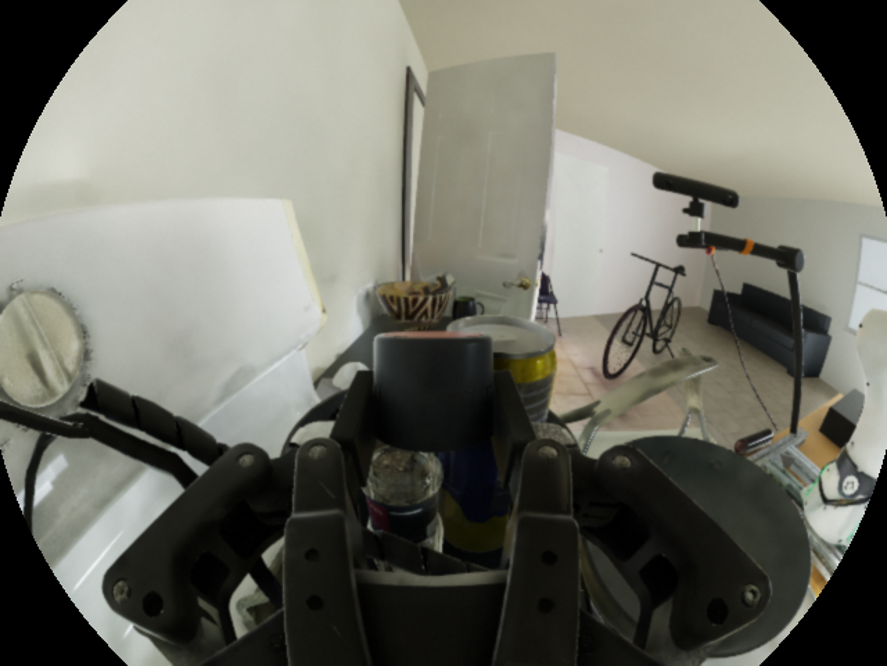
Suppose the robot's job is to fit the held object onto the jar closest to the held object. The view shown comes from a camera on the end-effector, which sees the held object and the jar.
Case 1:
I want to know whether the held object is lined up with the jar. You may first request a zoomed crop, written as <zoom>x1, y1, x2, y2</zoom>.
<zoom>260, 240, 580, 560</zoom>
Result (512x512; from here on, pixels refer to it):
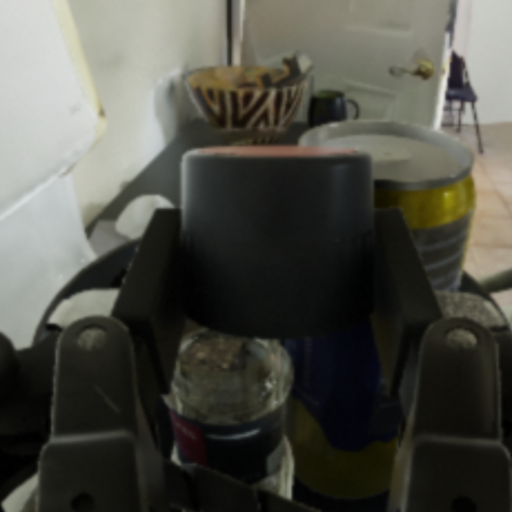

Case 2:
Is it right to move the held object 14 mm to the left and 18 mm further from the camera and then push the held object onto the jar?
No. Tilt the held object's tail end 17° nearer to the camera, pivoting on its leading end. Then make that move, and slide it straight on.

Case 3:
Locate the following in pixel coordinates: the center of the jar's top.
(222, 337)

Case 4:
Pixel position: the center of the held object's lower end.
(277, 299)

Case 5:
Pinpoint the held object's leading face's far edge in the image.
(271, 271)

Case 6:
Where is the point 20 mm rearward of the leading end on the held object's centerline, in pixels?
(277, 213)

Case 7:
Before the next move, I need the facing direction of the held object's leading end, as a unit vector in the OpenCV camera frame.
[0.00, 1.00, 0.06]

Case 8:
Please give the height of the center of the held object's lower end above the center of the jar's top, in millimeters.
27 mm

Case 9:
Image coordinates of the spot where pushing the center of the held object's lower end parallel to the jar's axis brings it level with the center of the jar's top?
(277, 381)

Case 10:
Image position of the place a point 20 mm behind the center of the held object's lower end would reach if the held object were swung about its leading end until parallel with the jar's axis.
(278, 222)
